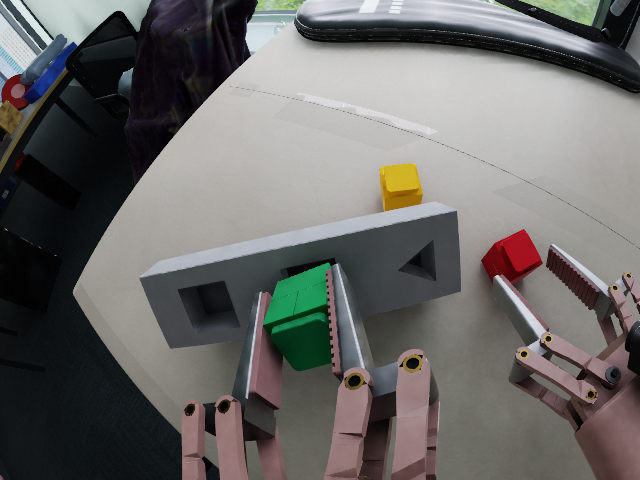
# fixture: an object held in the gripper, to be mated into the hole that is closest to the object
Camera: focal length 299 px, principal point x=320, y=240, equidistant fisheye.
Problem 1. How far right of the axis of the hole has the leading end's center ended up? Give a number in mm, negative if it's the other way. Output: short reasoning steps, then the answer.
Leading end at x=314, y=295, hole at x=313, y=289
Gap along the axis ≈ 7.6 mm
Pushed straight in, it lands at x=314, y=289
Its miss has a component of 0.6 px right
Scale that way ≈ 1.71 px/mm
Offset = 0.6 / 1.71 = 0.4 mm
So: 0.4

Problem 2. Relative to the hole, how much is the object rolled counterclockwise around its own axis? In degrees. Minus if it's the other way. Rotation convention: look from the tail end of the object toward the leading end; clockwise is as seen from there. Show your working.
Across its leading end, its midline runs from x=290, y=303 to x=340, y=285
Matched to the hole, that would run from x=287, y=298 to x=342, y=290
So it's rolled about 13° counterclockwise
So: 13

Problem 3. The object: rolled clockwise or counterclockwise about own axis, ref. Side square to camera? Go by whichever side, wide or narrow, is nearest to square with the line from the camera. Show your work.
Across its leading end, its midline runs from x=290, y=303 to x=340, y=285
Square to the camera, that would run from x=287, y=291 to x=342, y=298
So it's rolled about 32° counterclockwise
So: counterclockwise

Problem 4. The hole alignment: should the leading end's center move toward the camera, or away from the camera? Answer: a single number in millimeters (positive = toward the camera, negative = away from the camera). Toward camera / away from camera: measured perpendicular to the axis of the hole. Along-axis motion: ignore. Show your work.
Leading end at x=314, y=295, hole at x=313, y=289
Gap along the axis ≈ 7.6 mm
Pushed straight in, it lands at x=314, y=289
Its miss has a component of 0.4 px away from the camera
Scale that way ≈ 1.54 px/mm
Offset = 0.4 / 1.54 = 0.3 mm
So: 0.3

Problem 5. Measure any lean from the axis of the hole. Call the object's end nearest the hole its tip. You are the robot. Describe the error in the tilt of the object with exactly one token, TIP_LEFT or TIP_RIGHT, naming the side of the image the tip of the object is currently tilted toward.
TIP_RIGHT

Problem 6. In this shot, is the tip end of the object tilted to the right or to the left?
It's tilted to the right.

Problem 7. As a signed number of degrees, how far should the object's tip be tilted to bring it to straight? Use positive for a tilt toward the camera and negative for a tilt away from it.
-7°

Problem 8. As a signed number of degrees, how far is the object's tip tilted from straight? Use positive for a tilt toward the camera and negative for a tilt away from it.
+7°

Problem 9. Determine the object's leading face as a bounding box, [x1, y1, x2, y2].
[277, 262, 351, 323]

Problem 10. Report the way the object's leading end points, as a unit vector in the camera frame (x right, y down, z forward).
[0.06, -0.39, 0.92]
